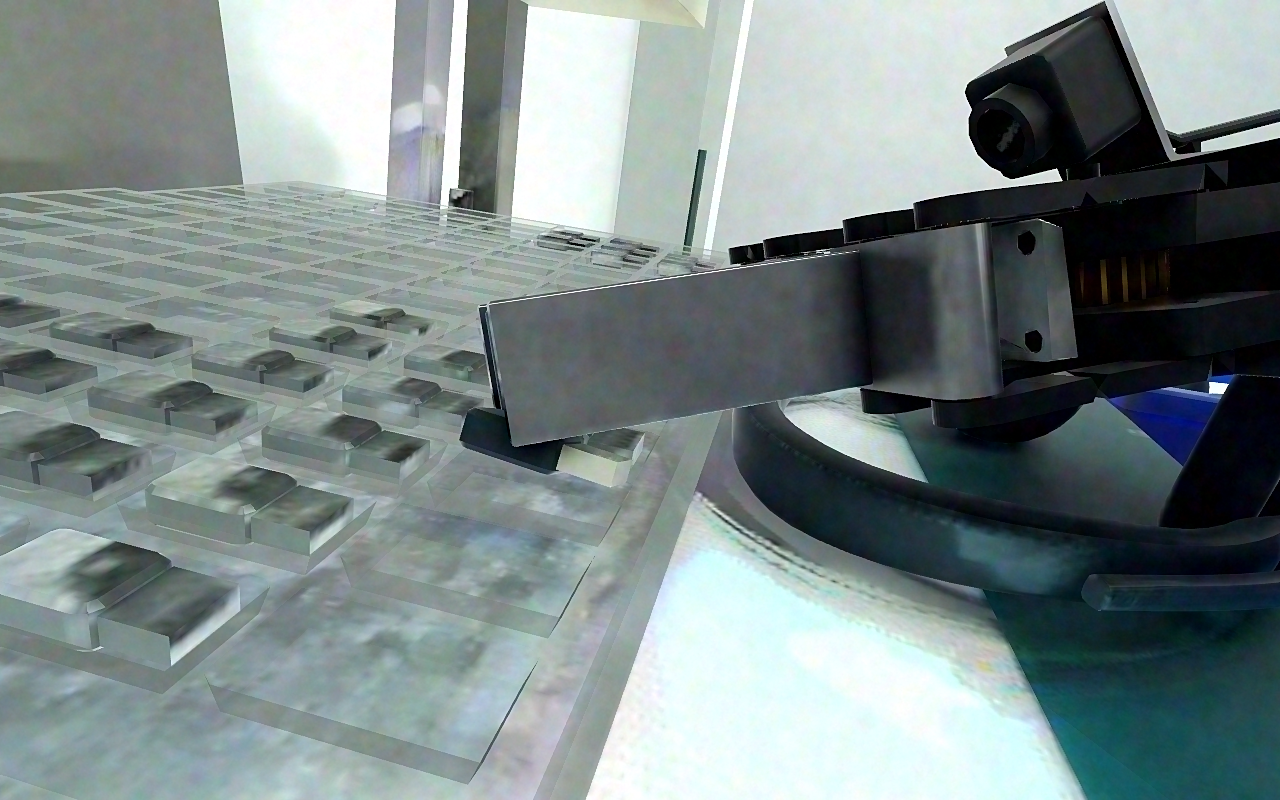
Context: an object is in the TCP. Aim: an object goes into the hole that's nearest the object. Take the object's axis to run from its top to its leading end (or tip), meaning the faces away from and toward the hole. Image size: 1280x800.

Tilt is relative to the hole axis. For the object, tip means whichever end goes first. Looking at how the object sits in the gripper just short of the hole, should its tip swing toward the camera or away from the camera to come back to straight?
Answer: Its tip should swing 17° away from the camera.
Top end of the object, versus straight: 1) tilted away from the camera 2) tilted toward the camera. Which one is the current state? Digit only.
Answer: 1
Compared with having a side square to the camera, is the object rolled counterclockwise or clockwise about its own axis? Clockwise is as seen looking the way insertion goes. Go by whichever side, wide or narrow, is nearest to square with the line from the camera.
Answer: Clockwise
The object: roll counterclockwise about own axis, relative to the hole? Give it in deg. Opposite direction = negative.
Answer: -4
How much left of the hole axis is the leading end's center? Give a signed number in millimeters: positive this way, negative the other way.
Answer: -1.0
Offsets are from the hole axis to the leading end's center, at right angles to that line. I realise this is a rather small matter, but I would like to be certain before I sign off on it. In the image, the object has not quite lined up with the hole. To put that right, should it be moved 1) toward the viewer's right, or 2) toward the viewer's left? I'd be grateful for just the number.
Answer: 2
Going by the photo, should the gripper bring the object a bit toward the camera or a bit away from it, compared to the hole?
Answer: A bit away from the camera, 4.0 mm.
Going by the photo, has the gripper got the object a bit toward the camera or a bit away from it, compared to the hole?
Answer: A bit toward the camera, 4.0 mm.
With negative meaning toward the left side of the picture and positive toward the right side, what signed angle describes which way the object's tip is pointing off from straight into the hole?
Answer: -10°
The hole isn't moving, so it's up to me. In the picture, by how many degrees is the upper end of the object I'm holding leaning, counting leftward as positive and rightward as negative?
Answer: -10°
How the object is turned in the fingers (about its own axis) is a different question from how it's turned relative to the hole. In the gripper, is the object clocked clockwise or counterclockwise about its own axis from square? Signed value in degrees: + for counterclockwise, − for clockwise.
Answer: -29
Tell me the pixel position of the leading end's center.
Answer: (541, 467)
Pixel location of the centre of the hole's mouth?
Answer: (533, 483)
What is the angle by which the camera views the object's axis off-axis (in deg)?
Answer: 82
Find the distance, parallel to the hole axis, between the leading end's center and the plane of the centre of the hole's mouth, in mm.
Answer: 5.3 mm
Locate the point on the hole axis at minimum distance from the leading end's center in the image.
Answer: (536, 457)
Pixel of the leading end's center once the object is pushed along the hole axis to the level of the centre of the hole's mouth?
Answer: (538, 493)
